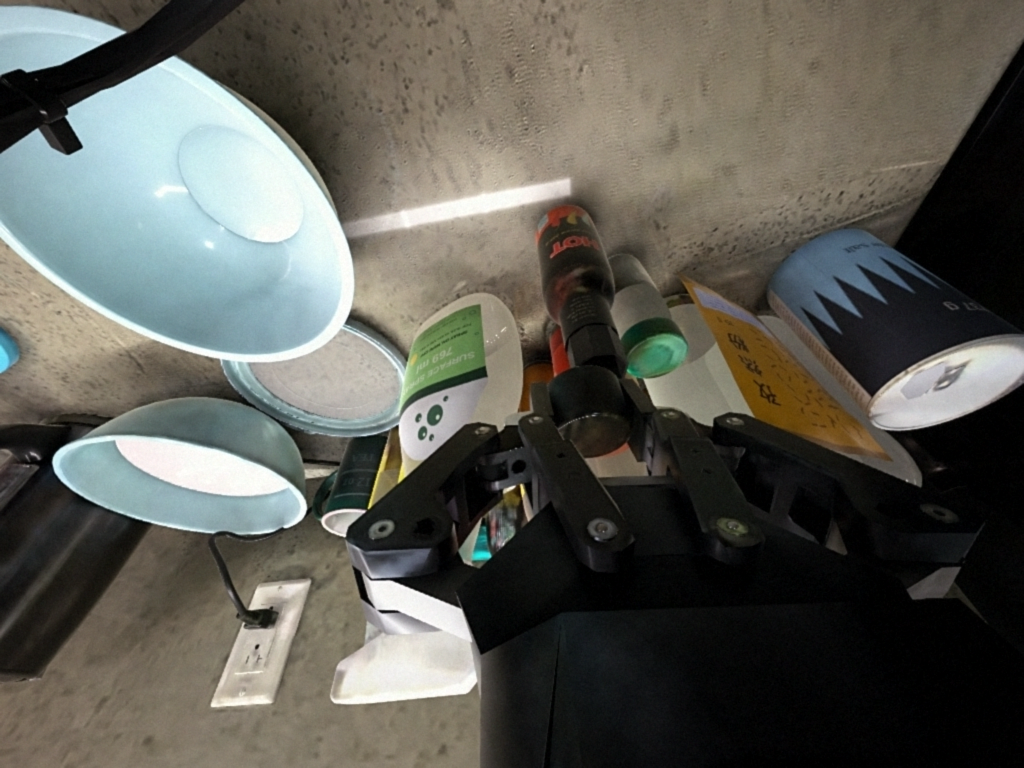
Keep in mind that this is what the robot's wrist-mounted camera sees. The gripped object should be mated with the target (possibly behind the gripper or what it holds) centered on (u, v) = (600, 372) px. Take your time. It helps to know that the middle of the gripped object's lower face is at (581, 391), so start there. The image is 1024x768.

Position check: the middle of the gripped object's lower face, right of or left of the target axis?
left
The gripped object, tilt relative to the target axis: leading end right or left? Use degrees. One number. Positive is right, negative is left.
0
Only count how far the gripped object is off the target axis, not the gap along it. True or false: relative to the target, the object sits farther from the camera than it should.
False
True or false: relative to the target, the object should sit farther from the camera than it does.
True
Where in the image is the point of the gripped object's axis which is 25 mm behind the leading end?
(591, 437)
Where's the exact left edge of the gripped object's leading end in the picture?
(544, 400)
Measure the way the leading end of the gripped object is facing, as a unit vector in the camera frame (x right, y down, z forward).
[-0.04, -0.74, 0.68]
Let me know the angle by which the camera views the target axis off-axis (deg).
48°
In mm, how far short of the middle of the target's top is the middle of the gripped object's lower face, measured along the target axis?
20.1 mm
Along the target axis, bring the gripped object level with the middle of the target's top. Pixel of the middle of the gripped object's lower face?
(574, 361)
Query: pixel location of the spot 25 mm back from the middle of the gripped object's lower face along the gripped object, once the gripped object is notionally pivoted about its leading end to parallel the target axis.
(591, 437)
